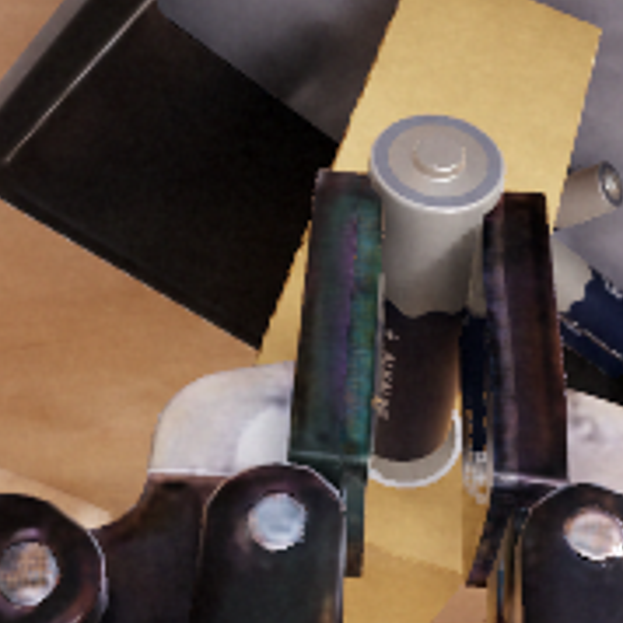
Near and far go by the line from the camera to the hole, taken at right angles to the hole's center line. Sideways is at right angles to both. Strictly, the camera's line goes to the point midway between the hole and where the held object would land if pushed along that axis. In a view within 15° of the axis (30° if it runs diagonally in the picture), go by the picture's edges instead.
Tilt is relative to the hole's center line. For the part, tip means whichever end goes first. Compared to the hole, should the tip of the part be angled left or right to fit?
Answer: Left.
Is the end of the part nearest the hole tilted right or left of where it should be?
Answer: right
